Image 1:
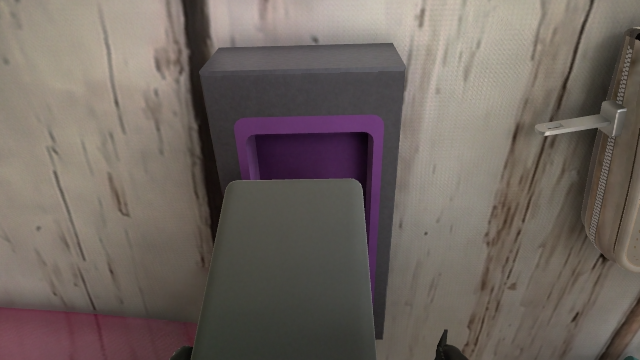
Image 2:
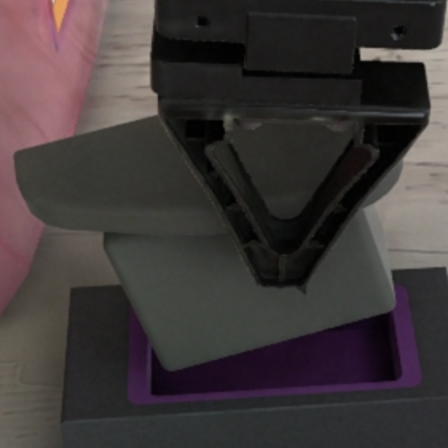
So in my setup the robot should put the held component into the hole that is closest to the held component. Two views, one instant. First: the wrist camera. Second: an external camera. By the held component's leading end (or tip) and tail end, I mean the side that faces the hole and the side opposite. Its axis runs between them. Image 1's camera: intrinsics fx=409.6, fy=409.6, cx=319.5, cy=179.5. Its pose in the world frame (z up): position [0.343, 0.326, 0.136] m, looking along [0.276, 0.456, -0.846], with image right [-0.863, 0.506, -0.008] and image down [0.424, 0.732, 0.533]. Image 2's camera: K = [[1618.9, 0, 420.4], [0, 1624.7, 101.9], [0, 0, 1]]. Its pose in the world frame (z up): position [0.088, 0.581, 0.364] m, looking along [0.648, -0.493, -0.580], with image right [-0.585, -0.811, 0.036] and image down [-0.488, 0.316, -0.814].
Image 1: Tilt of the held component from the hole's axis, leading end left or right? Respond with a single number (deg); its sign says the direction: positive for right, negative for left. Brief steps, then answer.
Leading end at (302, 248)
30 mm back along its center line: (298, 344)
If it were straight, that would be at (296, 327)
The difference has a component of 2.2 px right
At about 3.81 px/mm, that's 2.2 / 3.81 = 0.6 mm
Its tail end leans asin(0.6 / 30) = 1° that way, so its leading end points left
So: -1
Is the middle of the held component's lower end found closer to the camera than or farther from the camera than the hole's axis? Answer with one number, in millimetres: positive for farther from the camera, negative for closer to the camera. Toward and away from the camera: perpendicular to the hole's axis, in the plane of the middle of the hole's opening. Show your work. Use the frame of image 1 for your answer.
Image 1: leading end at (302, 248), hole at (313, 230)
Image 2: leading end at (278, 304), hole at (273, 341)
Let g be the gap along the axis, d the offset away from image 1's camera, and s the offset to the right in image 1
s ≈ -3.5 mm
In image 1 it looks 6.0 mm out along the axis: 0.63 g + 0.77 d + 0.02 s = 6.0
In image 2 it looks 1.8 mm across the axis (right is positive): -1.0 d - 0.05 s = 1.8
Solving: g = 11.6 mm, d = -1.6 mm
So: -1.6
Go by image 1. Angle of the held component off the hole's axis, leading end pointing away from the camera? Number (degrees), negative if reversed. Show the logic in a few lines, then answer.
If it were straight, the held component would be seen about 42° from end-on
It's seen about 58° from end-on
Its tail end leans 58 - 42 = 16° farther from the camera, so its leading end points closer to the camera
So: -16
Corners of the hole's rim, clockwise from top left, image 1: (244, 134), (374, 131), (366, 302), (268, 303)
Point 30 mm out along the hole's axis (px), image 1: (311, 297)
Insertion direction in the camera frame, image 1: [0.01, -0.53, 0.85]
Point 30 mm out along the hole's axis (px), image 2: (271, 264)
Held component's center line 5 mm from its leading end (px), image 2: (273, 292)
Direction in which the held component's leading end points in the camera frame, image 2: [0.24, 0.77, 0.59]
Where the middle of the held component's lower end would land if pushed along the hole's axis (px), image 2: (279, 333)
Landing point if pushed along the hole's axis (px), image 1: (303, 225)
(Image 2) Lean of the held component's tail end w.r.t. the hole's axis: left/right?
Left
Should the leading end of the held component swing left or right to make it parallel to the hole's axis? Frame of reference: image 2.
Left
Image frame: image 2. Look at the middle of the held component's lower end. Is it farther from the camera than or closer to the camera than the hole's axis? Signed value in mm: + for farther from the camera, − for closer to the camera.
3.4
